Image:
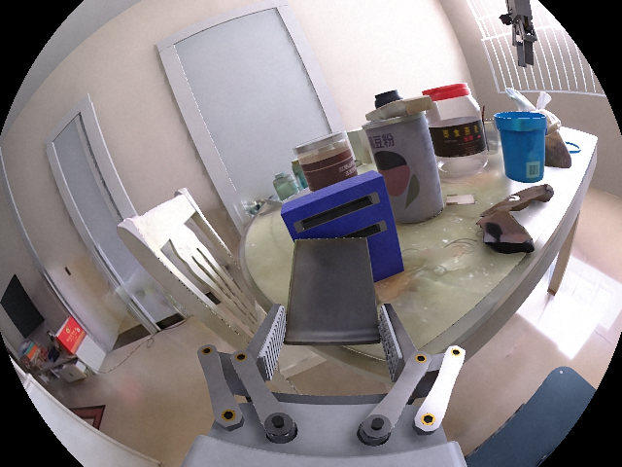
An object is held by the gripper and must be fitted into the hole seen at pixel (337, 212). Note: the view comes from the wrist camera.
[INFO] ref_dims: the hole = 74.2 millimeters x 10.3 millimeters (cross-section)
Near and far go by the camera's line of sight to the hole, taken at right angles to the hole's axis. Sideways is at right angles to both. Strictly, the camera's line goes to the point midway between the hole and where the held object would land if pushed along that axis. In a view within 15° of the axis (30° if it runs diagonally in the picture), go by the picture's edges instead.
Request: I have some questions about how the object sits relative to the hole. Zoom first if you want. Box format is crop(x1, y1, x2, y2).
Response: crop(230, 130, 460, 360)
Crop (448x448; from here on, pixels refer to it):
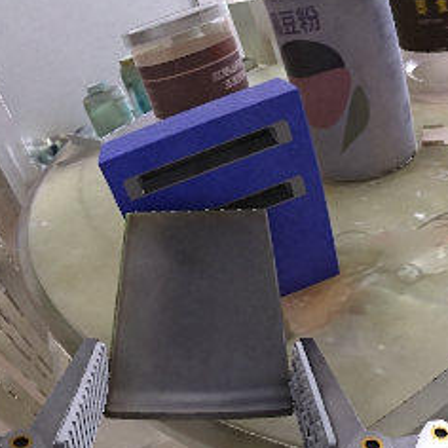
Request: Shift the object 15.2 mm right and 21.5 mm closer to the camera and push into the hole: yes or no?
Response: No. Swing the object's tail end 12 deg right and 17 deg closer to the camera, pivoting on its leading end. Turn it 16 deg counterclockwise, as seen from its tail end. Then make that move, and guide it straight in.
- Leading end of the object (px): [196, 213]
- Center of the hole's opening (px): [208, 159]
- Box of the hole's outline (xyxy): [135, 125, 279, 194]
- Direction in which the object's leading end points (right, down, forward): [0.04, -0.71, 0.70]
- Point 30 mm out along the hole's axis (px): [219, 182]
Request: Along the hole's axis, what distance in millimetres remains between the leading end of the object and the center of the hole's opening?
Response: Unclear from this far: probably 0 to 23 mm. A closer look would help.
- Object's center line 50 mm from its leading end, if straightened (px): [212, 268]
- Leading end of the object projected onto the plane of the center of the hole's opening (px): [194, 206]
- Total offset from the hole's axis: 26.4 mm
